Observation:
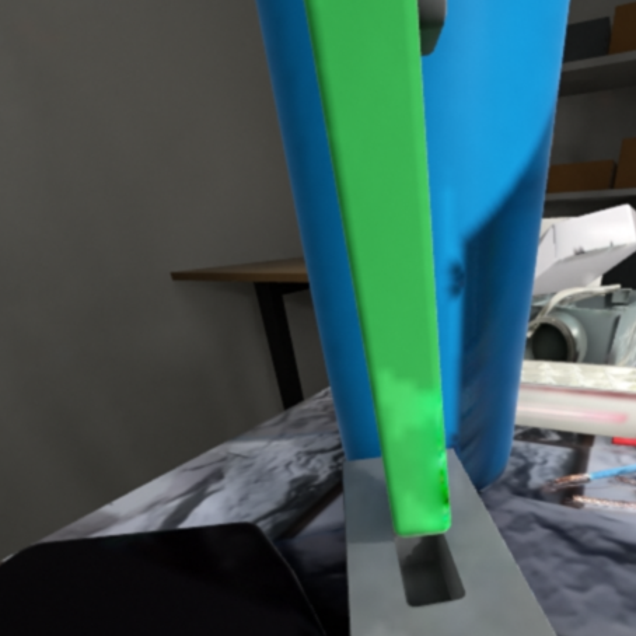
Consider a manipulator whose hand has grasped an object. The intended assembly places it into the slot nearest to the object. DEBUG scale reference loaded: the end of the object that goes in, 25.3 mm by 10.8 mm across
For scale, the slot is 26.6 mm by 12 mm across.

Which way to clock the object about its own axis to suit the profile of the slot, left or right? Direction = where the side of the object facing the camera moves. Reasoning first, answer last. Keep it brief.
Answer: Across its lower end, its midline runs from (397, 525) to (445, 519)
Matched to the slot, that would run from (398, 527) to (445, 518)
So it's rolled about 6° left
Answer: Right
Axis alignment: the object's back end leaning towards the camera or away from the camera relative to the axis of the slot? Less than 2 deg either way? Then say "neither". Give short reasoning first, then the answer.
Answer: If it were straight, the object would be seen about 52° from end-on
It's seen about 51° from end-on
Its back end leans 52 - 51 = 1° towards the camera, so its lower end points away from the camera
Answer: neither
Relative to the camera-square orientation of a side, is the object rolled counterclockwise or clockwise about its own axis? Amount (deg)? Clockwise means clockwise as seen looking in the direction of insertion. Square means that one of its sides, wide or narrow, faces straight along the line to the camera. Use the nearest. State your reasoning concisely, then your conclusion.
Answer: Across its lower end, its midline runs from (397, 525) to (445, 519)
Square to the camera, that would run from (397, 525) to (445, 519)
So it's rolled about 0°
Answer: 0 deg
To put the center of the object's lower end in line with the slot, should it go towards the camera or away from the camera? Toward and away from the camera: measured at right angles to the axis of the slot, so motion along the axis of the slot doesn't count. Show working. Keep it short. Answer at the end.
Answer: Lower end at (421, 522), slot at (424, 557)
Gap along the axis ≈ 6.8 mm
Pushed straight in, it lands at (422, 545)
Its miss has a component of 11.5 px away from the camera
Scale that way ≈ 3.02 px/mm
Offset = 11.5 / 3.02 = 3.8 mm
Answer: Towards
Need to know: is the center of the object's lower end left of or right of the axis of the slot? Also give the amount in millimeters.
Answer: Left, 0.4 mm
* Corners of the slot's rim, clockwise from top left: (390, 524), (437, 517), (467, 598), (407, 608)
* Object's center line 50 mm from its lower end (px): (391, 266)
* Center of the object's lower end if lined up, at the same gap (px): (423, 533)
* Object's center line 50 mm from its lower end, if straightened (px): (410, 264)
